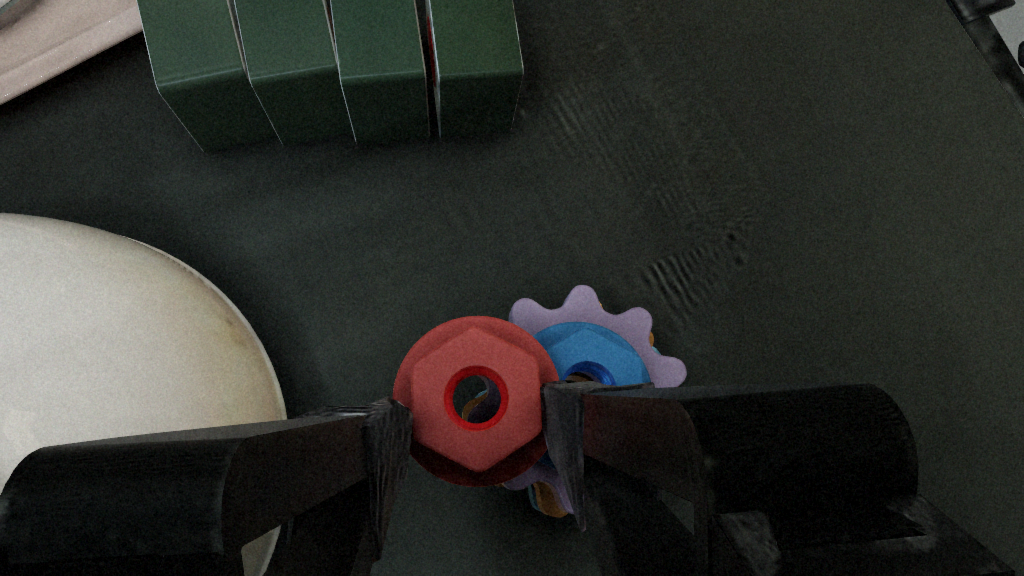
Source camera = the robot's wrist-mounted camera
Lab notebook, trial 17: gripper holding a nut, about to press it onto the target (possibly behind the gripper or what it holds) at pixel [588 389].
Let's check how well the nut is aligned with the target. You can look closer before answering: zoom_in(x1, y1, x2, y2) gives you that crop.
zoom_in(230, 46, 760, 576)
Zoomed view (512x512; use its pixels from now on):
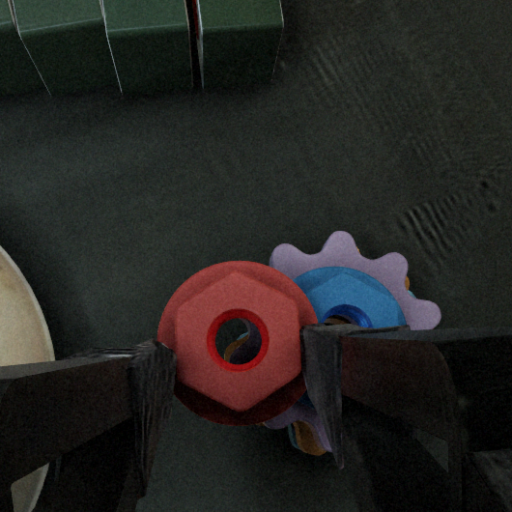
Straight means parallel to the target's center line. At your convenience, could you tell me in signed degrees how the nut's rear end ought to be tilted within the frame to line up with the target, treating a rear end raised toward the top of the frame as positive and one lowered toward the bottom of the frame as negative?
+4°
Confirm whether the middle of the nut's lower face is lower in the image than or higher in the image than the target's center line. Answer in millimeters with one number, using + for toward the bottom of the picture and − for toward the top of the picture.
2.6
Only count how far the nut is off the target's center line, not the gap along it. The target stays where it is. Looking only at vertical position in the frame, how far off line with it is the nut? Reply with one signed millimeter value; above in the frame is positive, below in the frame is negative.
-2.6 mm
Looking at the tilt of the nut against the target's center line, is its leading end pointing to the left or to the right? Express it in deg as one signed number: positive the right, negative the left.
3
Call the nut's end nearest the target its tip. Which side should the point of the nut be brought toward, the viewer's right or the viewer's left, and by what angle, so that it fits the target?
The viewer's left, 3°
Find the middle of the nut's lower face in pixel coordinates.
(239, 341)
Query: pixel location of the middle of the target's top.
(346, 331)
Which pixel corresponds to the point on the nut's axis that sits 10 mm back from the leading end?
(238, 340)
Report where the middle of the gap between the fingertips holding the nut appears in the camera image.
(238, 350)
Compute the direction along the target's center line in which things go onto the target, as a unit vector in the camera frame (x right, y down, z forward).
[-0.09, 0.24, 0.97]
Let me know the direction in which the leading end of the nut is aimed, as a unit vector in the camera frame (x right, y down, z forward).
[-0.03, 0.17, 0.98]
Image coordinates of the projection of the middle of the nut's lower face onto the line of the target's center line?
(349, 330)
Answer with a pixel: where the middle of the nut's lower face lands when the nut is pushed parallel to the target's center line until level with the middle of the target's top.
(238, 342)
